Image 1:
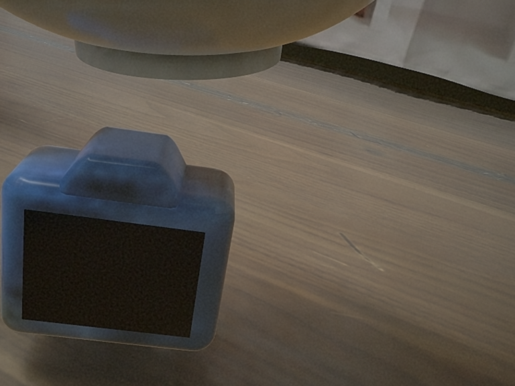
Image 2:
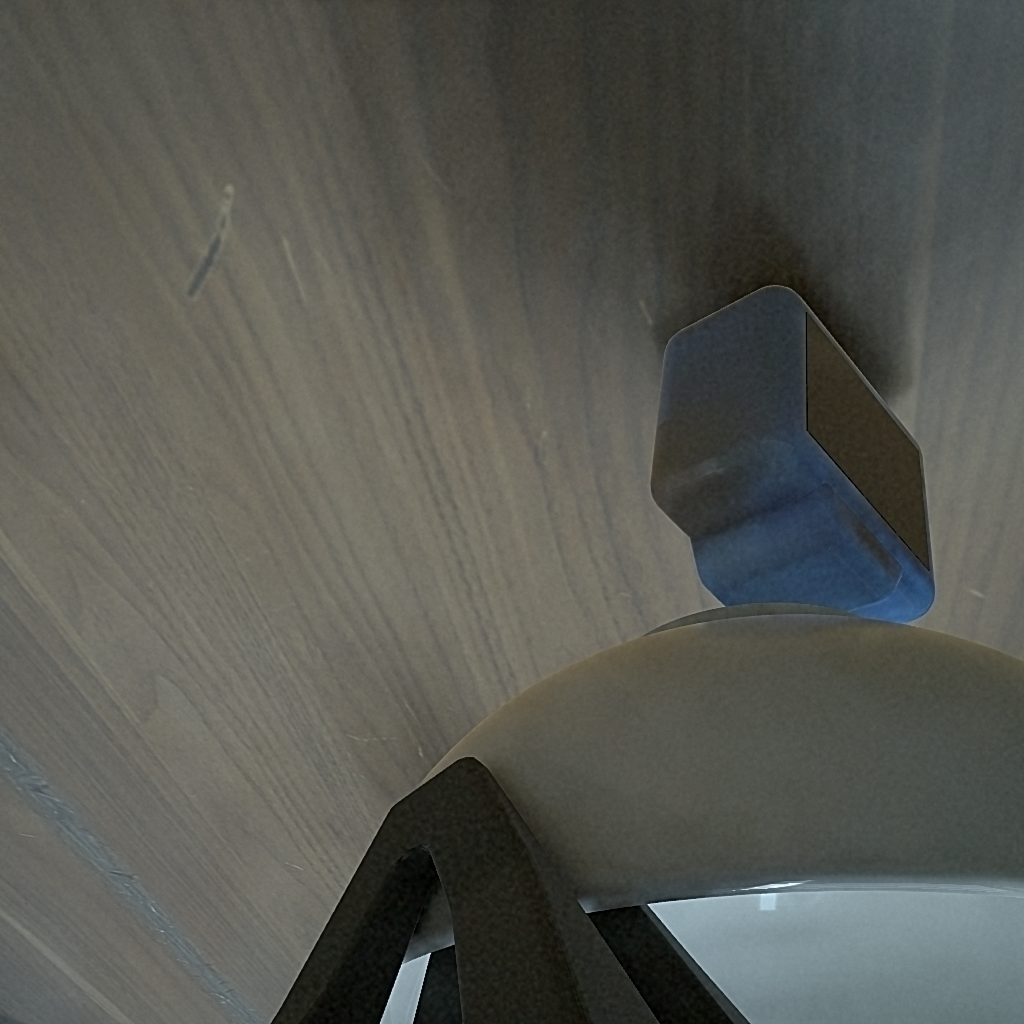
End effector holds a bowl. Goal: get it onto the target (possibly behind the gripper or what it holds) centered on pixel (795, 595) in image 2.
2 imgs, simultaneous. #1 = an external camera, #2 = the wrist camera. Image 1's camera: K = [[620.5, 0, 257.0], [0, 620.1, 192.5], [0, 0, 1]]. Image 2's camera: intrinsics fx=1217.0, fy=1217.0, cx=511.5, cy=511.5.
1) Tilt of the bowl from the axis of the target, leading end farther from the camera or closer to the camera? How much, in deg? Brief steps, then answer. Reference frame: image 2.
If it were straight, the bowl would be seen about 56° from end-on
It's seen about 60° from end-on
Its back end leans 60 - 56 = 4° farther from the camera, so its leading end points closer to the camera
So: Closer, 4 deg
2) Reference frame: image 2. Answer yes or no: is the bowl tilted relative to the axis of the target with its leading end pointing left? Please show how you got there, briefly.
Leading end at (757, 688)
50 mm back along its center line: (786, 970)
If it were straight, that would be at (748, 961)
The difference has a component of 37.9 px right
At about 6.66 px/mm, that's 37.9 / 6.66 = 5.7 mm
Its back end leans asin(5.7 / 50) = 7° that way, so its leading end points left
So: Yes
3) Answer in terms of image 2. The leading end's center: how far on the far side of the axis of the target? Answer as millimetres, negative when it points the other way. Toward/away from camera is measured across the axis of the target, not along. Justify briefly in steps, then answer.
Image 2: leading end at (757, 688), target at (795, 595)
Image 1: leading end at (180, 51), target at (130, 143)
Let g be the gap along the axis, d the offset away from image 2's camera, and s the offset to the right in image 2
s ≈ -6.7 mm
In image 2 it looks 16.8 mm out along the axis: 0.79 g + 0.62 d + 0.01 s = 16.8
In image 1 it looks 10.8 mm across the axis (right is positive): -0.78 d - 0.63 s = 10.8
Solving: g = 28.0 mm, d = -8.4 mm
So: -8.4
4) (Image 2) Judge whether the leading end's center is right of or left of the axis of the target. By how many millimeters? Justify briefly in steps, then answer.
Leading end at (757, 688), target at (795, 595)
Gap along the axis ≈ 28.2 mm
Pushed straight on, it lands at (760, 567)
Its miss has a component of 34.9 px left
Scale that way ≈ 5.19 px/mm
Offset = 34.9 / 5.19 = 6.7 mm
So: Left, 6.7 mm
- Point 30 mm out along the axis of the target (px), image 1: (140, 38)
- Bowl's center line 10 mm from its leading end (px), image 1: (180, 13)
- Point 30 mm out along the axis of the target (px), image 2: (794, 724)
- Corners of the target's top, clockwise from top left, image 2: (701, 588), (834, 540), (891, 603), (760, 645)
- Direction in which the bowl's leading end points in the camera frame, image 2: [0.03, -0.78, 0.62]
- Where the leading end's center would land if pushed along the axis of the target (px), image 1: (168, 147)
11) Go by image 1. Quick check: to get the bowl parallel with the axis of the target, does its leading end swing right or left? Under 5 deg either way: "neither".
Left
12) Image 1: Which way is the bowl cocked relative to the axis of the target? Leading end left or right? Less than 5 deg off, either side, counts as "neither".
Right
